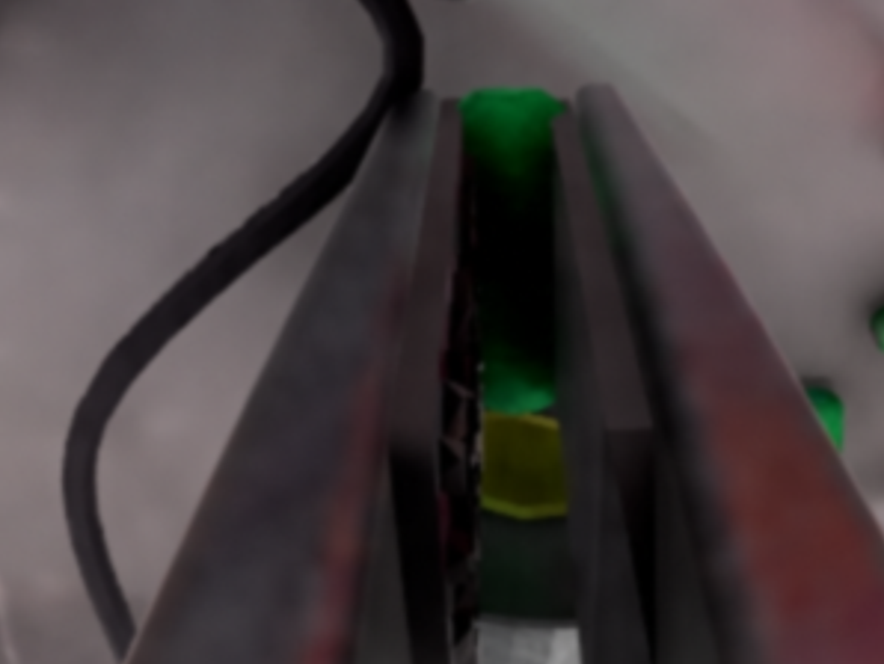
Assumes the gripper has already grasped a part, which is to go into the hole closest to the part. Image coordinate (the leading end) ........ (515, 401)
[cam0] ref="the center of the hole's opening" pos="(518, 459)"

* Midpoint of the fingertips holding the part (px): (511, 222)
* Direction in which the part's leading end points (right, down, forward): [0.03, 0.98, 0.17]
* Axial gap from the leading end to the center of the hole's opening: 11 mm
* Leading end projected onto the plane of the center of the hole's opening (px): (499, 496)

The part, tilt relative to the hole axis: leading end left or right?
Right

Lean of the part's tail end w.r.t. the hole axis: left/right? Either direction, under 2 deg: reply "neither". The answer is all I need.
Left

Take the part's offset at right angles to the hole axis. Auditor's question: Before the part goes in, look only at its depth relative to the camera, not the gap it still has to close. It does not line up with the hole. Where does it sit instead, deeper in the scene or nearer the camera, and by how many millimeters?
Nearer the camera, 7 mm

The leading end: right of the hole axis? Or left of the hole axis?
Left

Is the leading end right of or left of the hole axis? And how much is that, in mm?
Left, 1 mm

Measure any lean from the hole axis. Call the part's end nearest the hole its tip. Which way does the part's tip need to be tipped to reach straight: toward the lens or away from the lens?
Away from the lens, by 6°.

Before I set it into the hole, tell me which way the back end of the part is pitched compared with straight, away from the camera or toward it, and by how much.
Away from the camera by 6°
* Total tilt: 11 deg
